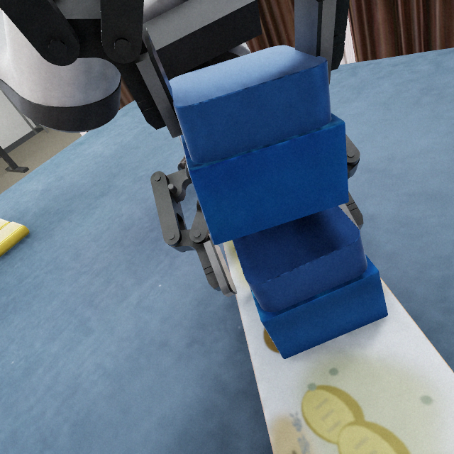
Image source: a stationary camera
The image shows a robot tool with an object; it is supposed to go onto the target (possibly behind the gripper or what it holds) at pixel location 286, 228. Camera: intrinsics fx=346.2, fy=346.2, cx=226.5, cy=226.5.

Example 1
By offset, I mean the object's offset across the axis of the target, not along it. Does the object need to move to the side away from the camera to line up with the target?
No

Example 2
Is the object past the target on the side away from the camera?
Yes

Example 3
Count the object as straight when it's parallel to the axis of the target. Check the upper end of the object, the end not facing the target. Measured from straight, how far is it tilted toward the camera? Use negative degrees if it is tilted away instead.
-2°

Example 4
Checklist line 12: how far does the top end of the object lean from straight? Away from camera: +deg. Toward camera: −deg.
2°

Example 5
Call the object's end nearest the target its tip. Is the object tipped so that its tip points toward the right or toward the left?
Its tip points toward the left.

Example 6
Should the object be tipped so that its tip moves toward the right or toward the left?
Its tip should move toward the right.

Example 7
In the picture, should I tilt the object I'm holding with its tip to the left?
No

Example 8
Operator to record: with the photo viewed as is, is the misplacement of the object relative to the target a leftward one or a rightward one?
Leftward

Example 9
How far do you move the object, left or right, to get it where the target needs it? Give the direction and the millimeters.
4.1 mm right

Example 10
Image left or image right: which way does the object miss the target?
Image left
